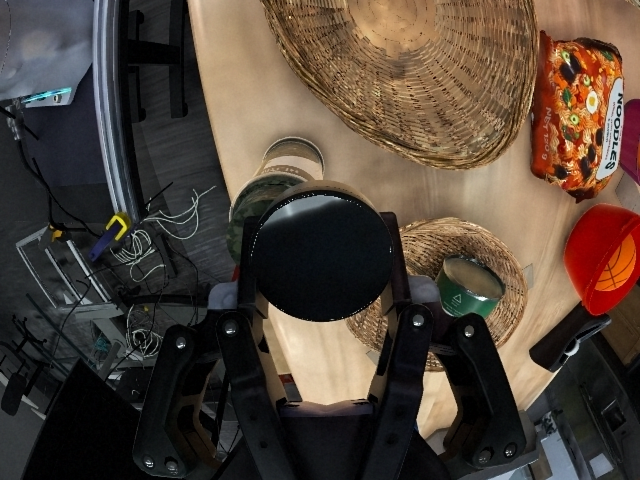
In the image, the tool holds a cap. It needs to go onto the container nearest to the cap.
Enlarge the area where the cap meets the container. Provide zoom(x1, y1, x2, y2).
zoom(130, 120, 410, 400)
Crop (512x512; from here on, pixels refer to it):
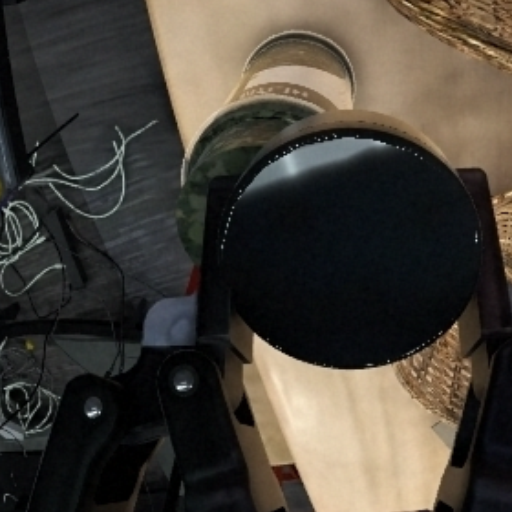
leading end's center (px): (350, 223)
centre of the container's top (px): (262, 228)
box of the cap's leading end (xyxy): [236, 109, 464, 321]
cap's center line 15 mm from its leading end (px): (350, 253)
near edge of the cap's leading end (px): (367, 110)
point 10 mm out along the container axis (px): (256, 252)
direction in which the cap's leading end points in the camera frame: [0.01, -0.36, 0.93]
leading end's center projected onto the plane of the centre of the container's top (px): (349, 211)
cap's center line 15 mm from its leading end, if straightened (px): (351, 264)
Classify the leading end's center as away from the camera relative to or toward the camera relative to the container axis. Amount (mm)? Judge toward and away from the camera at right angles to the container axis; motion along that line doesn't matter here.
toward, 7.0 mm
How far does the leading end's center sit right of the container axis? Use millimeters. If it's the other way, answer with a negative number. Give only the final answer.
19.3
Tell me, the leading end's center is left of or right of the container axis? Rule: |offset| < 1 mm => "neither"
right
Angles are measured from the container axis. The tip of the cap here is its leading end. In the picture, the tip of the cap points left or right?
right
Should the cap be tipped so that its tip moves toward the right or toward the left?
Its tip should move toward the left.
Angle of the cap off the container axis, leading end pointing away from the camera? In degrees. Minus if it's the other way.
9
